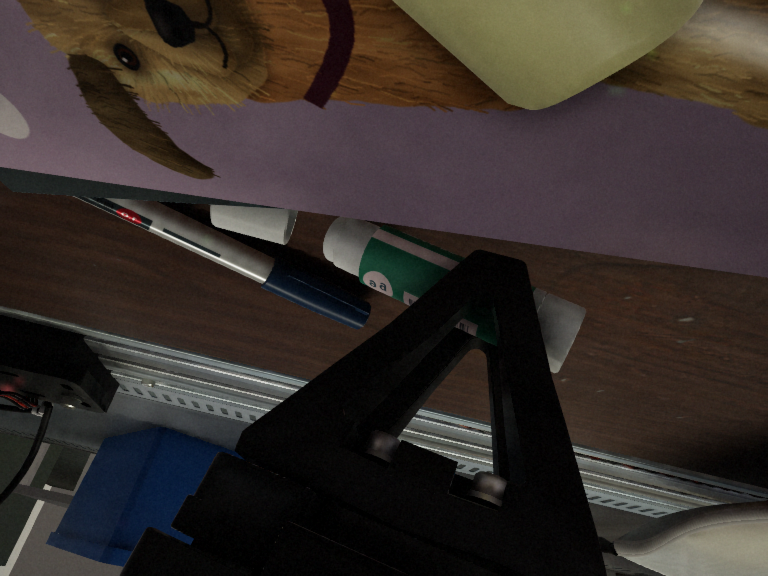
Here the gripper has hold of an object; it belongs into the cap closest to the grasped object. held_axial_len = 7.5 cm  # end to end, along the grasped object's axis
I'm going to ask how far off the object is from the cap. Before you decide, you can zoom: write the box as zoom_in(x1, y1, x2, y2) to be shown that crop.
zoom_in(260, 110, 500, 350)
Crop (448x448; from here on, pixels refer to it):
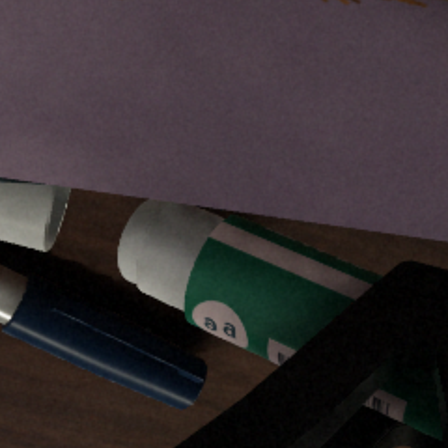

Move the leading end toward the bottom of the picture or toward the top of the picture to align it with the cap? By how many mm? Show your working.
Leading end at (140, 236), cap at (62, 191)
Gap along the axis ≈ 13.1 mm
Pushed straight in, it lands at (63, 216)
Its miss has a component of 23.6 px toward the bottom of the picture
Scale that way ≈ 6.25 px/mm
Offset = 23.6 / 6.25 = 3.8 mm
Answer: 3.8 mm up

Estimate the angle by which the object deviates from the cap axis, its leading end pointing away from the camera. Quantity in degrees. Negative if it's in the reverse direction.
23

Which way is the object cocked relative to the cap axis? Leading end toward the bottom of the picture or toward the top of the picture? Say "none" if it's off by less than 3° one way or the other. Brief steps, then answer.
Leading end at (140, 236)
30 mm back along its center line: (300, 307)
If it were straight, that would be at (313, 282)
The difference has a component of 26.1 px toward the bottom of the picture
At about 6.16 px/mm, that's 26.1 / 6.16 = 4.2 mm
Its tail end leans asin(4.2 / 30) = 8° that way, so its leading end points toward the top of the picture
Answer: up
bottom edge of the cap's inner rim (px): (49, 244)
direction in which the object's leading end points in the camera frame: [-0.86, -0.40, 0.31]
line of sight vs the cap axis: 83°
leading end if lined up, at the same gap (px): (144, 213)
